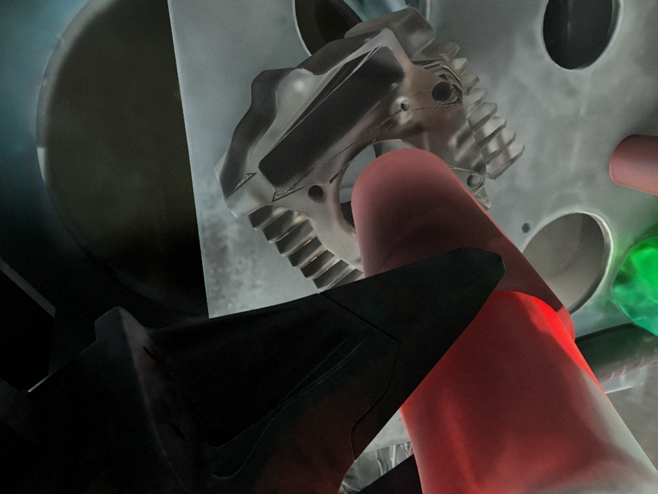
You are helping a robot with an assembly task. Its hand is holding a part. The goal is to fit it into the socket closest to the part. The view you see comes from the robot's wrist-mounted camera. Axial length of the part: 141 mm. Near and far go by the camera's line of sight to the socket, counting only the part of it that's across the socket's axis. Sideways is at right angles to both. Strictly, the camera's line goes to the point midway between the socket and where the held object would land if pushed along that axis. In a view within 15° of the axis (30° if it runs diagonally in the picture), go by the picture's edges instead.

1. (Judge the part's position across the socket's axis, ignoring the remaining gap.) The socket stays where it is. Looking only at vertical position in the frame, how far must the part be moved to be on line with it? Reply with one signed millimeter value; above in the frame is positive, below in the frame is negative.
-1 mm

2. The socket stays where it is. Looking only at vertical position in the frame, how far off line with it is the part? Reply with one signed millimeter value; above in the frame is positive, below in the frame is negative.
+1 mm

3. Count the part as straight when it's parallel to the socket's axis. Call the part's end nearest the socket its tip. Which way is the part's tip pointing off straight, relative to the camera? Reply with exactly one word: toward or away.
away

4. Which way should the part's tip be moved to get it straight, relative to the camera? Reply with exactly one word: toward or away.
toward

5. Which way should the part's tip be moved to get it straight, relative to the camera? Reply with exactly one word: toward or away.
toward

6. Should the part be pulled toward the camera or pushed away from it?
pulled

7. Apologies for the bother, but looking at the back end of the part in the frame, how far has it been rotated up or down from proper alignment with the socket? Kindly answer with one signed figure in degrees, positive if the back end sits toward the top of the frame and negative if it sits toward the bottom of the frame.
-15°

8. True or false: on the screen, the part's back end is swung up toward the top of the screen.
False
